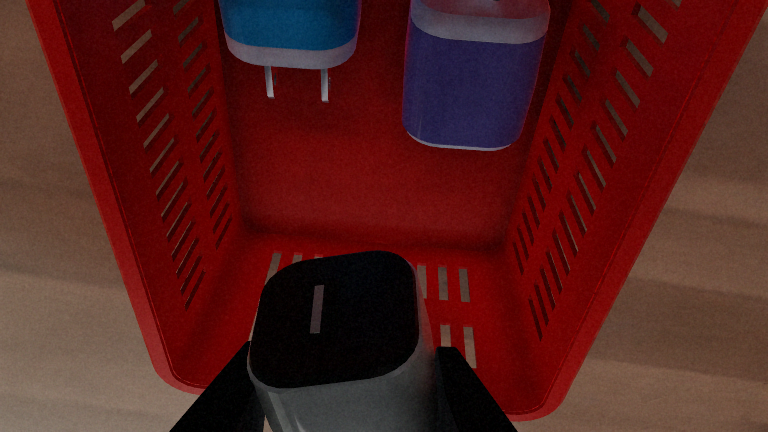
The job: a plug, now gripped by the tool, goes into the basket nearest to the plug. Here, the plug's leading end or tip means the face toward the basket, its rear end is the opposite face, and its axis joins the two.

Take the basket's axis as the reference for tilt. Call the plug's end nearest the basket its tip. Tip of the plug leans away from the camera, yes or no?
Yes
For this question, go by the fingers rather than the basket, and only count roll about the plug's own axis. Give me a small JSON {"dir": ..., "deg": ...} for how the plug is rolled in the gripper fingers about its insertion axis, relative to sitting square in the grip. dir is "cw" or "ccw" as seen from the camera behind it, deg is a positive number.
{"dir": "ccw", "deg": 13}
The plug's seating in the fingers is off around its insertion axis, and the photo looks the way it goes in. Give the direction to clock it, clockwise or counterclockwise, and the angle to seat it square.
clockwise, 13°
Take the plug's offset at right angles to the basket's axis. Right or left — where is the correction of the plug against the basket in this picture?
Right
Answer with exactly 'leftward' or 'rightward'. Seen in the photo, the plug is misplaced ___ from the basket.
leftward
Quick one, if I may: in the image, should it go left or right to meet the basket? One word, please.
right
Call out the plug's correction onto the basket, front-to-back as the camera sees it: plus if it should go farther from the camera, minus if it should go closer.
-9 mm
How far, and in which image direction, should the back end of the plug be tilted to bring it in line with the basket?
3° to the left
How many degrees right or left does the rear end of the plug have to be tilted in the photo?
3° left.
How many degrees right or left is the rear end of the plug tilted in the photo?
3° right.
